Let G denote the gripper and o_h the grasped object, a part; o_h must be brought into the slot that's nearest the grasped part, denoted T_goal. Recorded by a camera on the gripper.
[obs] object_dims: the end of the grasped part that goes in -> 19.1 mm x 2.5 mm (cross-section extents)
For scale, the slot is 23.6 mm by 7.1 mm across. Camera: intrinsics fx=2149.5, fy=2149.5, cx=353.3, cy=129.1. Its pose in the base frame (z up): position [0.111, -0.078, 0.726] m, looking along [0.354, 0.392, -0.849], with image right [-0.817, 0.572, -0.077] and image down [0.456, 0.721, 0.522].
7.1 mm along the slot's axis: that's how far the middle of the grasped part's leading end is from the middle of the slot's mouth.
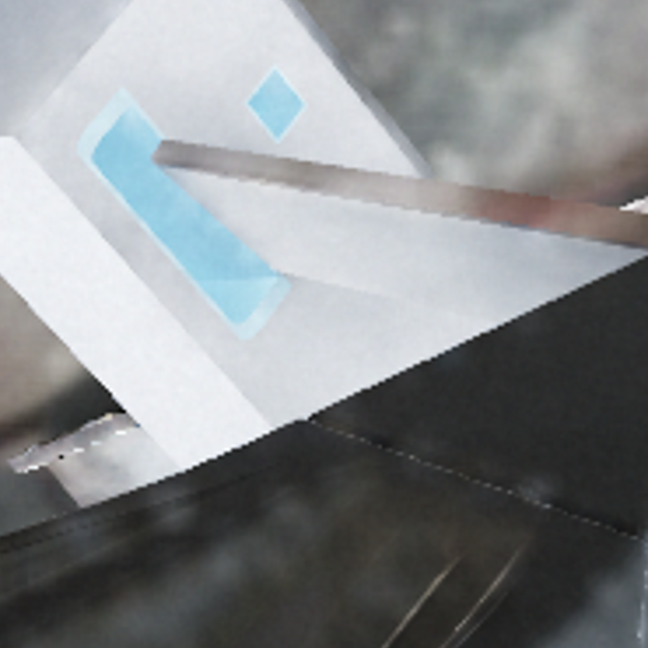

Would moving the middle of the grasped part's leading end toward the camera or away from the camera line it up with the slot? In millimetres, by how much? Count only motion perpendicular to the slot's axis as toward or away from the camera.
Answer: Away, 2 mm
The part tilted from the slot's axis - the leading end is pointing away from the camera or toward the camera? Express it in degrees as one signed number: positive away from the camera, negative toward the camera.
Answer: 3
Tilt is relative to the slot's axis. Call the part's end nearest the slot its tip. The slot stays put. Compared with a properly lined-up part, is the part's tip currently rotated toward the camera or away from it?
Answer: The tip is rotated 3° away from the camera.
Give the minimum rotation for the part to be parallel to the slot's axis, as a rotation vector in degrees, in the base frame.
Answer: [3, -8, 4]
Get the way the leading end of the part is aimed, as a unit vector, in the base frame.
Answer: [0.73, -0.08, -0.68]
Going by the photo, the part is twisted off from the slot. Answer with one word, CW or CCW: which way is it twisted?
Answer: CCW
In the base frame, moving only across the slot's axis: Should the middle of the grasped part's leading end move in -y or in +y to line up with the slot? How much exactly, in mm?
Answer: +y, 2 mm
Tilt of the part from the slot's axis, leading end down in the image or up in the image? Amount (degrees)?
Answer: Up, 9 degrees
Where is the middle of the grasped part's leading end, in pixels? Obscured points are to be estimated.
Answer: (215, 206)
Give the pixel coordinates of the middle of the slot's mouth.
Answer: (185, 218)
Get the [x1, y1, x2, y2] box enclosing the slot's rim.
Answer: [86, 103, 278, 330]
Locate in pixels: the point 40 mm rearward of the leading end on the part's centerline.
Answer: (495, 265)
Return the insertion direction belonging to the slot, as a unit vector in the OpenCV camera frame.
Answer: [-0.63, 0.08, 0.77]
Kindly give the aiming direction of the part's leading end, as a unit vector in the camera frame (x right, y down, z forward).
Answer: [-0.59, -0.08, 0.80]
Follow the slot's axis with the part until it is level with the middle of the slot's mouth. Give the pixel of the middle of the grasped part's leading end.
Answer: (171, 210)
